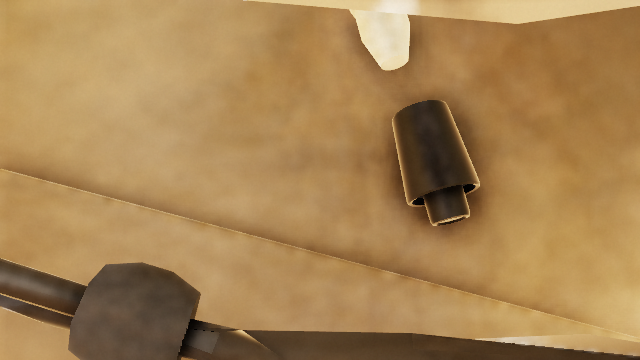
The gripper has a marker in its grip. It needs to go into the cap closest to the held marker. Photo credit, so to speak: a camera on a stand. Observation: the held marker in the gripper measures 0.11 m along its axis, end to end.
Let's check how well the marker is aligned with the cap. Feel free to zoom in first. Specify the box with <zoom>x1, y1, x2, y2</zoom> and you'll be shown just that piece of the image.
<zoom>310, 0, 480, 170</zoom>
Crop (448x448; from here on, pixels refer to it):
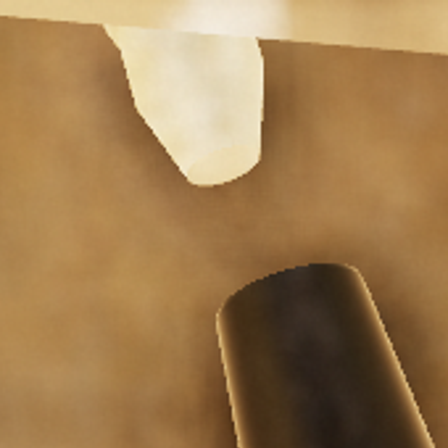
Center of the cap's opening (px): (288, 299)
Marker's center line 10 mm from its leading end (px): (199, 86)
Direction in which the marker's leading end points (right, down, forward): [0.22, 0.94, -0.27]
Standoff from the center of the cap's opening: 17.4 mm
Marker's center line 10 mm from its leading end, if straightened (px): (199, 86)
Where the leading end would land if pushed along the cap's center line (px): (265, 311)
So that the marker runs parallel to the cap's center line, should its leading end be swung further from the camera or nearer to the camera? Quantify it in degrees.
0°
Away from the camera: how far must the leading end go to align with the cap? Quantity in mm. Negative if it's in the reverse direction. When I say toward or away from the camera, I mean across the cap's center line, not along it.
-1.5
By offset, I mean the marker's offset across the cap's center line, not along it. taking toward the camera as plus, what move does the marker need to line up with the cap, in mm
+1.5 mm
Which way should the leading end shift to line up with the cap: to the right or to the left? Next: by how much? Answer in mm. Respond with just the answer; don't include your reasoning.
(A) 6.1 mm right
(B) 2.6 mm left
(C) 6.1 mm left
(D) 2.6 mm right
D
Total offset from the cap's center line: 3.0 mm
